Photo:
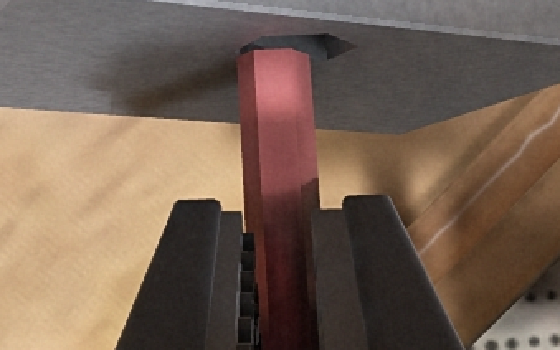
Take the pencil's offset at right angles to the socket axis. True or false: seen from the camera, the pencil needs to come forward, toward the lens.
True

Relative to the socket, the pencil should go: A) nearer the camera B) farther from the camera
A

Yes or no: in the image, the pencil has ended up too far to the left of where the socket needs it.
Yes
